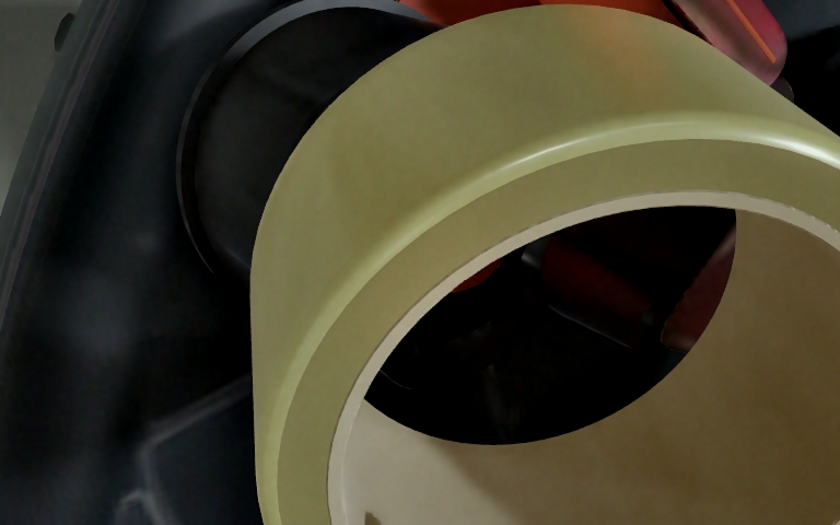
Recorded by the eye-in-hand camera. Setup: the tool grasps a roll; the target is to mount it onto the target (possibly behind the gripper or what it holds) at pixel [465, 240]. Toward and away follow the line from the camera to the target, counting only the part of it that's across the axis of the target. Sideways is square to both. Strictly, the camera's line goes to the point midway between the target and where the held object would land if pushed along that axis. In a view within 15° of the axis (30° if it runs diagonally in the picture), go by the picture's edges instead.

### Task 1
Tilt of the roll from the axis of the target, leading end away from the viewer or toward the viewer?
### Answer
Away

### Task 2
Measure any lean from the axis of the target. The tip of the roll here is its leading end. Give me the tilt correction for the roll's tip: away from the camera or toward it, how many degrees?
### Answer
Toward the camera, 11°

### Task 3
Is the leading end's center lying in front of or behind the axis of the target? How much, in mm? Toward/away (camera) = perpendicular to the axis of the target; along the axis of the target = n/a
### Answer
0 mm

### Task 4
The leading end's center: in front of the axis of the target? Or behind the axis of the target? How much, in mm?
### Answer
0 mm
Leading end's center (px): [530, 277]
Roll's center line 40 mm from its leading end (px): [605, 420]
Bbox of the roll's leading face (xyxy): [251, 1, 792, 485]
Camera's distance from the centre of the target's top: 19.1 cm
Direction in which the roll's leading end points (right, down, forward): [-0.17, -0.50, 0.85]
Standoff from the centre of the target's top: 23 mm
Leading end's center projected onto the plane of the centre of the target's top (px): [463, 240]
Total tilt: 22°
